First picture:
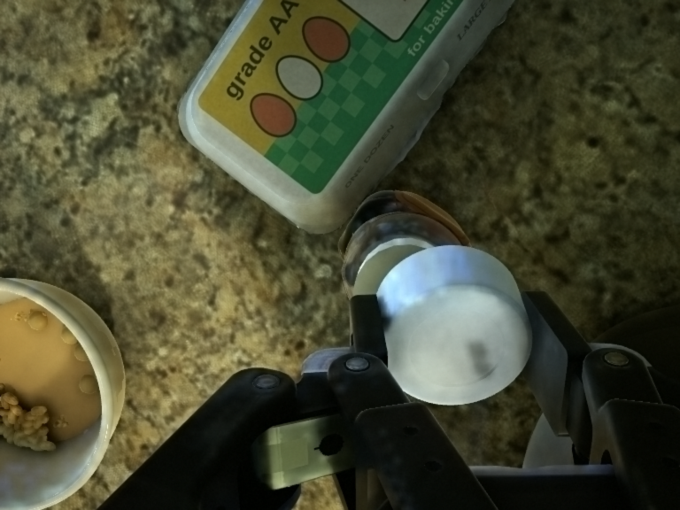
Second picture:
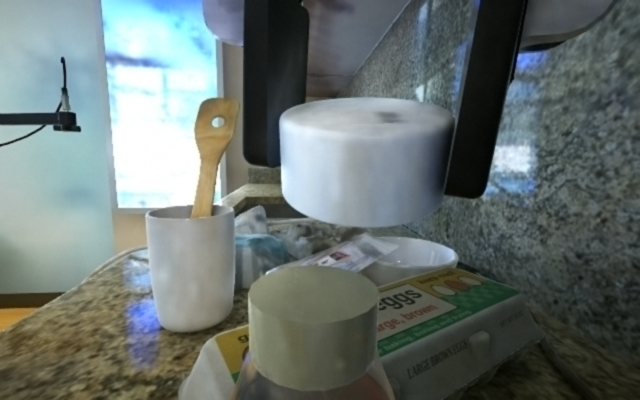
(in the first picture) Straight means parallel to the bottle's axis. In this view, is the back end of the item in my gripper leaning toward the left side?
No
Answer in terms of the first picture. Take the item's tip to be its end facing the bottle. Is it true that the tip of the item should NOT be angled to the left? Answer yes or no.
yes
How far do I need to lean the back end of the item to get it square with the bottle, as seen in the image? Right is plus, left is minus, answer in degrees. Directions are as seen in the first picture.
-5°
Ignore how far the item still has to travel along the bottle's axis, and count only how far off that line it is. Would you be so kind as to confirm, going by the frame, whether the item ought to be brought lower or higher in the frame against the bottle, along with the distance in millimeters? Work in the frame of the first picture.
Lower, 3.8 mm
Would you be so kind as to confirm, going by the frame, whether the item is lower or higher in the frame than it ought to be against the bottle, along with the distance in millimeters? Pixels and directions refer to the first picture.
Higher, 3.8 mm
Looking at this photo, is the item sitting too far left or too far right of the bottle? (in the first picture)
It's sitting too far right.
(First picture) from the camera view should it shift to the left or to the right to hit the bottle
to the left
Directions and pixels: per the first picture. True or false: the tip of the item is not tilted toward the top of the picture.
False
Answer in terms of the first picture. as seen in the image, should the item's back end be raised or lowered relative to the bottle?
it should be raised.
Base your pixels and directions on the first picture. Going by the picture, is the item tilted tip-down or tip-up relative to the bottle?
tip-up
